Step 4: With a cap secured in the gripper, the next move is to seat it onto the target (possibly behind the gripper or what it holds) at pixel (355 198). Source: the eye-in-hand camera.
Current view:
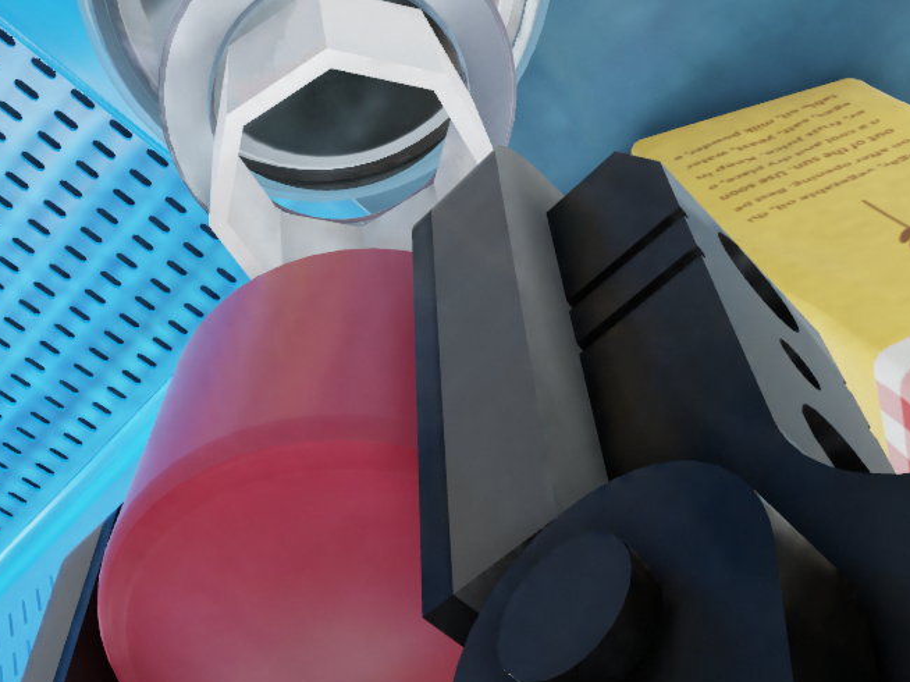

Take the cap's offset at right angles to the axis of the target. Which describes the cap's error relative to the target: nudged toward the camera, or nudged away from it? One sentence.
It's nudged away from the camera.
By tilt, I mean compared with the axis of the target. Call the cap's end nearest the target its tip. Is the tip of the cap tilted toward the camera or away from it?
away
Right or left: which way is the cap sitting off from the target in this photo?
left
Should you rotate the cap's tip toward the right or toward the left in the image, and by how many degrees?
Toward the left, 9°
